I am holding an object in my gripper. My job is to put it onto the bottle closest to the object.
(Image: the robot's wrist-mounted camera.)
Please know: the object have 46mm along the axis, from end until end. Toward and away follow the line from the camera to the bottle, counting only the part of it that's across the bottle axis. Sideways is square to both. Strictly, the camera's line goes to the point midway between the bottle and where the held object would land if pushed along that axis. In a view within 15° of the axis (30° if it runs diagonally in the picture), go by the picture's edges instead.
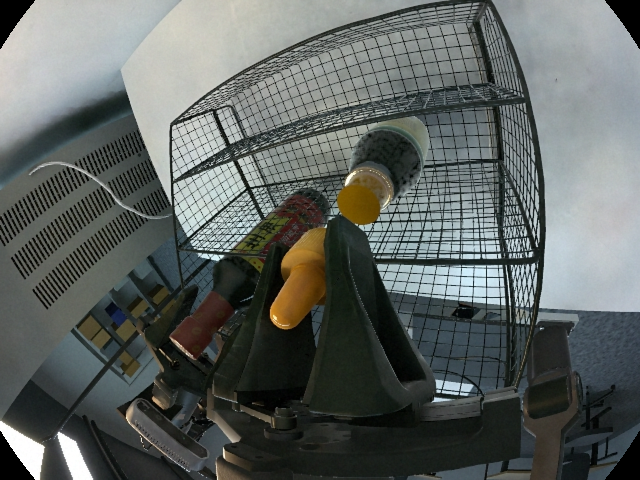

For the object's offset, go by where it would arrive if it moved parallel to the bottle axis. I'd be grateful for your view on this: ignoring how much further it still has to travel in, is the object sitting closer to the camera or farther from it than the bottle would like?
farther
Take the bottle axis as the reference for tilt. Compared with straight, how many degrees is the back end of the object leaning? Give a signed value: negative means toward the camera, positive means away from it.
-9.8°
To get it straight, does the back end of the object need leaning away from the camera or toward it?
Away from the camera
